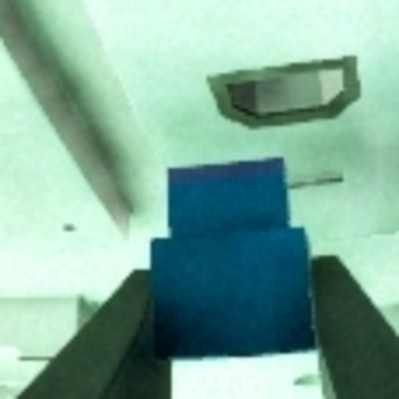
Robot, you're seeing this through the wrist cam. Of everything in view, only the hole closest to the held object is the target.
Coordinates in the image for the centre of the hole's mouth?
[286, 96]
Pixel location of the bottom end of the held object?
[229, 170]
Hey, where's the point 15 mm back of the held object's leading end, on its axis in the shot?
[235, 273]
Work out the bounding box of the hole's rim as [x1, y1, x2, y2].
[228, 72, 341, 116]
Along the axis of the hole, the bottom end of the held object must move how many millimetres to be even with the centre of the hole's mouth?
16.1 mm
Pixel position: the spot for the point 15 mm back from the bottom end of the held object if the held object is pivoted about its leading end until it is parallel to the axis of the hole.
[231, 264]
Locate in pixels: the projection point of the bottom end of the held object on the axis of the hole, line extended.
[293, 180]
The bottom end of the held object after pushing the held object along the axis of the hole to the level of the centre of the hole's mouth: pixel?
[227, 85]
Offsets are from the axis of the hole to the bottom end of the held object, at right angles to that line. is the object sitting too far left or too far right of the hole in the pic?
too far left
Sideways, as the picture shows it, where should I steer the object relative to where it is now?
Further right
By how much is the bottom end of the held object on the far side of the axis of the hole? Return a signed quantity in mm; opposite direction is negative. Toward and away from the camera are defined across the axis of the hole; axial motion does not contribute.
-3.6
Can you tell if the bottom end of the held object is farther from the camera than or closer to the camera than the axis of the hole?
Closer
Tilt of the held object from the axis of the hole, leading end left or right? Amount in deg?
1.0 deg left
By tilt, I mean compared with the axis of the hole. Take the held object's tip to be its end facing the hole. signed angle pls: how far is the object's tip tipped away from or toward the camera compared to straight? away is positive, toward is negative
-15.9°
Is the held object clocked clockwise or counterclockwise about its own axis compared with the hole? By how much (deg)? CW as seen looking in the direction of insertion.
1.1 deg counterclockwise
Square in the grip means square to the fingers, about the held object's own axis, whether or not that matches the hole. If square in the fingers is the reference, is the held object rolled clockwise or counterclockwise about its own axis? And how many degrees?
1.7 deg counterclockwise
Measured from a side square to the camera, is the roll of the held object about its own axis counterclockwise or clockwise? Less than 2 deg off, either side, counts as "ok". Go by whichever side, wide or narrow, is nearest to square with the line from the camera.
Counterclockwise
